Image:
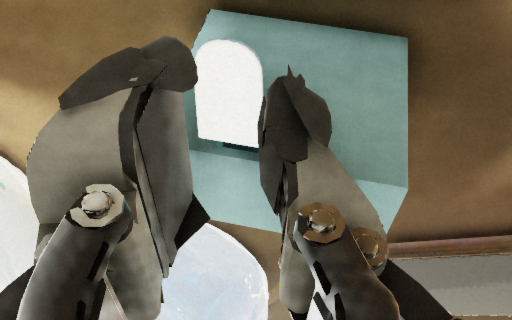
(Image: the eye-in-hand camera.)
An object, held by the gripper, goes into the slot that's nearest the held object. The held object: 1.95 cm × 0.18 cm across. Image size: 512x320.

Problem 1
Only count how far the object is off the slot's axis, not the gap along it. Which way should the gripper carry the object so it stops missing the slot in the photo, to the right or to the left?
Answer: It should carry it to the right.
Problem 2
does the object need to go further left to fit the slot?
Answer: no
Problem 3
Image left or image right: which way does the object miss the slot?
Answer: Image left
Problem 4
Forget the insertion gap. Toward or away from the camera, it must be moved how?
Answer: Away from the camera
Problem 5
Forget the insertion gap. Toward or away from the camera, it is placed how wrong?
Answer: Too much toward the camera
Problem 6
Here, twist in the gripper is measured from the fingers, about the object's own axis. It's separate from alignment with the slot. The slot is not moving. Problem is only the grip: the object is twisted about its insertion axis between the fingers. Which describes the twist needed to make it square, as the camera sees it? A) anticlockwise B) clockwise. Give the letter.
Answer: A
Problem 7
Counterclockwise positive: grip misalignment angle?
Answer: -13°
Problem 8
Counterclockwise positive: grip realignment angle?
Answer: +13°
